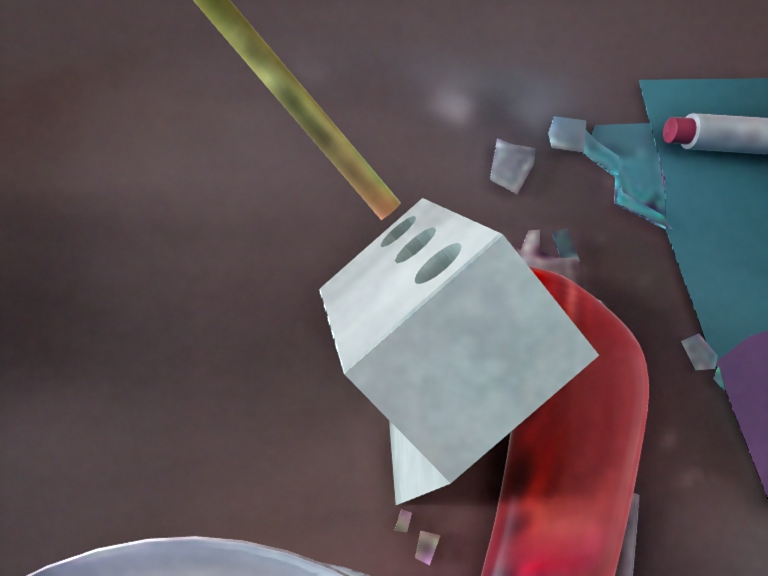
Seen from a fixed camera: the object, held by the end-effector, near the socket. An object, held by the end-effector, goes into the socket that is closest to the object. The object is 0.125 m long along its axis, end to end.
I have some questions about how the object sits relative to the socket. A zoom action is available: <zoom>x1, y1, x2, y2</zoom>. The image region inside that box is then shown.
<zoom>270, 70, 500, 300</zoom>
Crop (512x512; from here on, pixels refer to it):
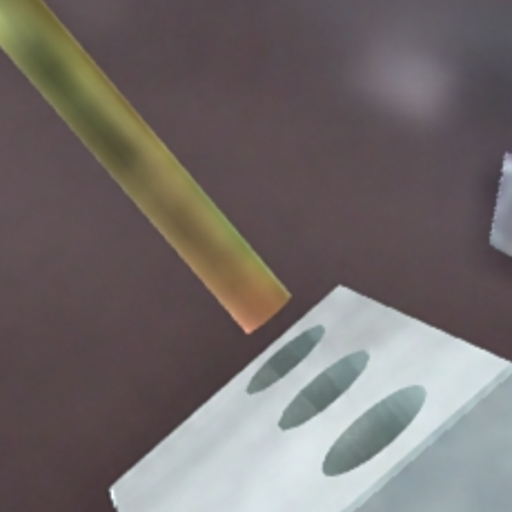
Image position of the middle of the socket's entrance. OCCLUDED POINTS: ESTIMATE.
[323, 390]
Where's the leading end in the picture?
[268, 314]
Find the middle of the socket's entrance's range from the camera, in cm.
14.5 cm
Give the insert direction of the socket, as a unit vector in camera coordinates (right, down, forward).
[0.64, 0.71, 0.28]
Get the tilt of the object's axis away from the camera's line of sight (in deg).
82
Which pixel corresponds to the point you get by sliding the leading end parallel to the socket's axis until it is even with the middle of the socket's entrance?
[321, 376]
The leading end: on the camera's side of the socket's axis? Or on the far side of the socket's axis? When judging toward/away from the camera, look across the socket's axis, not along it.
far side
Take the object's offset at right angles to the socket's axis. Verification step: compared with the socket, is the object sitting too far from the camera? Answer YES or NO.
YES
